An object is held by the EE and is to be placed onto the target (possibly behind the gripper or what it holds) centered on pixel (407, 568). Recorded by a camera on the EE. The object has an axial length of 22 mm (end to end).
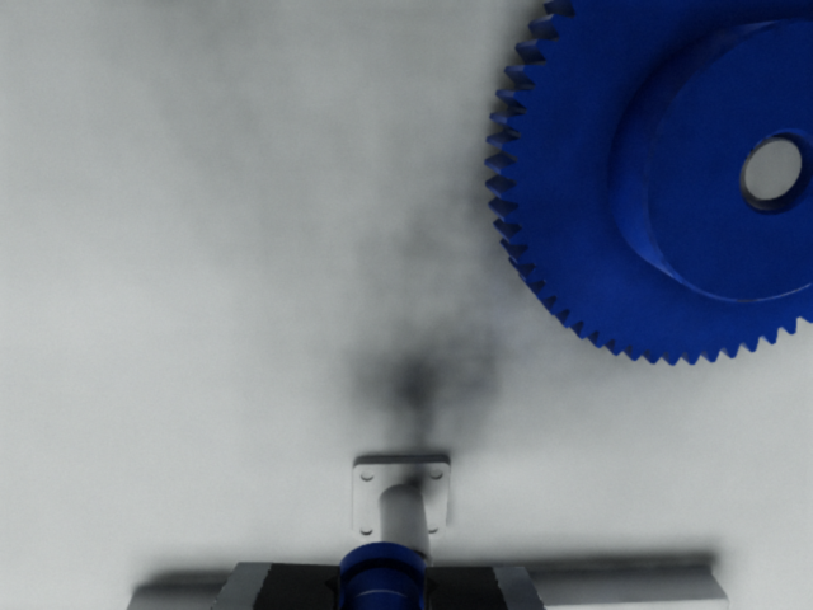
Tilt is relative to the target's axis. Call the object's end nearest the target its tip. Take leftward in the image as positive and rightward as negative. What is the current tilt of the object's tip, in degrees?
-4°
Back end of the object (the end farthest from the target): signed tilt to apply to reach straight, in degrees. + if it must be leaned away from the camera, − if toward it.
2°
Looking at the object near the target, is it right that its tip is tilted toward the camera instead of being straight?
No
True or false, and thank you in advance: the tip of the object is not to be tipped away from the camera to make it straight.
True
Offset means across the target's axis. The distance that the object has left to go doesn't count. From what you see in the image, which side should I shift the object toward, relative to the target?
The right
